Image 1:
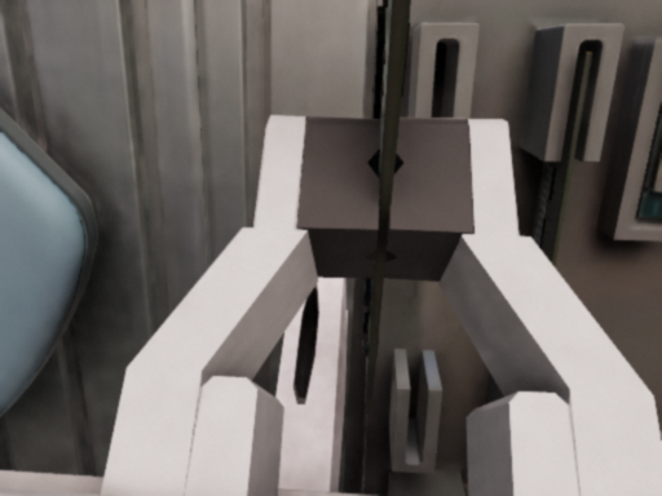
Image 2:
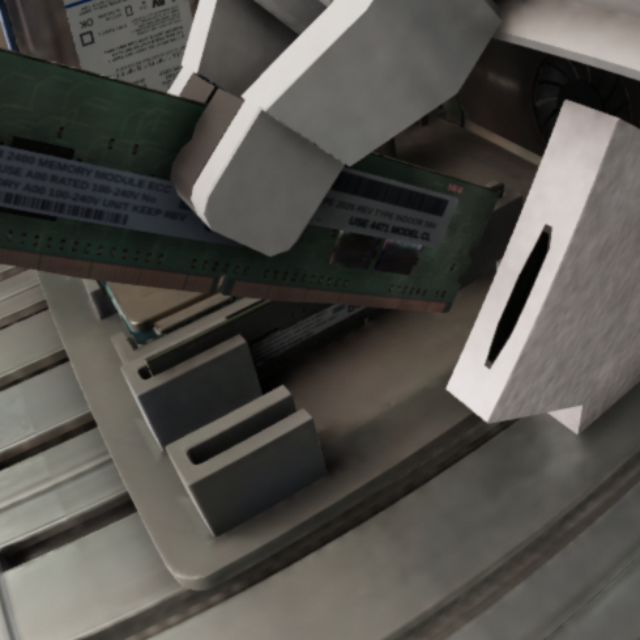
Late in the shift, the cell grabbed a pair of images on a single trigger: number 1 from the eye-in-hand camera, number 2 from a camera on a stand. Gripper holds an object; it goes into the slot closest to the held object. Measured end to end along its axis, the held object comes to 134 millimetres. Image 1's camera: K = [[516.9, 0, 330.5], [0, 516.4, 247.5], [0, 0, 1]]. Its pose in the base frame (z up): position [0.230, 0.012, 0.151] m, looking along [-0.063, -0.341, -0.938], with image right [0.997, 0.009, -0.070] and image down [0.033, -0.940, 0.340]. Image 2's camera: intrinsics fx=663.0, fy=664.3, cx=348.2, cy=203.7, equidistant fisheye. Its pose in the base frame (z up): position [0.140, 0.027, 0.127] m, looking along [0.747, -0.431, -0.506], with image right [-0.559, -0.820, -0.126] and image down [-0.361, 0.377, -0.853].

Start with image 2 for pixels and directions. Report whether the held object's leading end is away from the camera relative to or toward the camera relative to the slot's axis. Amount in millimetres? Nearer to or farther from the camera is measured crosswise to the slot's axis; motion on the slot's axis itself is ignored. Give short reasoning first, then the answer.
Image 2: leading end at (472, 252), slot at (518, 298)
Image 1: leading end at (369, 353), slot at (307, 338)
Let g be the gap along the axis, d the offset away from image 2's camera, and s the offset downward in image 2
s ≈ -9.3 mm
In image 2 it looks 11.0 mm out along the axis: 0.58 g + 0.82 d + 0.05 s = 11.0
In image 1 it looks 14.7 mm across the axis (right is positive): 0.99 d - 0.16 s = 14.7
Solving: g = 0.9 mm, d = 13.3 mm
Answer: Away, 13.3 mm
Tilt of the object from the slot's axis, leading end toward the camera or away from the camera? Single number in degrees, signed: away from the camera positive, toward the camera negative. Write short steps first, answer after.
Leading end at (472, 252)
50 mm back along its center line: (297, 219)
If it were straight, that would be at (294, 229)
The difference has a component of 1.9 px toward the camera
At about 3.23 px/mm, that's 1.9 / 3.23 = 0.6 mm
Its back end leans asin(0.6 / 50) = 1° that way, so its leading end points away from the camera
Answer: 1
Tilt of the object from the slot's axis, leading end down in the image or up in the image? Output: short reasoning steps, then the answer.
Leading end at (472, 252)
50 mm back along its center line: (297, 219)
If it were straight, that would be at (294, 229)
The difference has a component of 9.2 px up in the image
At about 5.59 px/mm, that's 9.2 / 5.59 = 1.6 mm
Its back end leans asin(1.6 / 50) = 2° that way, so its leading end points down in the image
Answer: Down
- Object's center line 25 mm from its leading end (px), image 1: (372, 303)
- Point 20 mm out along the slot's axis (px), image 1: (302, 296)
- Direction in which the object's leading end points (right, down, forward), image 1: [0.03, 0.59, 0.81]
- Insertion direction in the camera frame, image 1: [0.03, 0.62, 0.79]
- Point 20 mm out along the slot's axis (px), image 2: (459, 295)
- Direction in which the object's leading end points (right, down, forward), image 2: [0.75, 0.17, 0.64]
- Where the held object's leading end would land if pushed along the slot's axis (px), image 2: (475, 253)
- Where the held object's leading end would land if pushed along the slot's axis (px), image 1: (369, 355)
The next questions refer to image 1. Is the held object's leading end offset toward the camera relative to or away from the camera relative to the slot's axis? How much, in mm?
Toward, 5.3 mm
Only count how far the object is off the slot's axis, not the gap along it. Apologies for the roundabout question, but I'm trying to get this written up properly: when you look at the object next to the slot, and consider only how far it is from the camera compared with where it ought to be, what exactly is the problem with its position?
It's too close to the camera
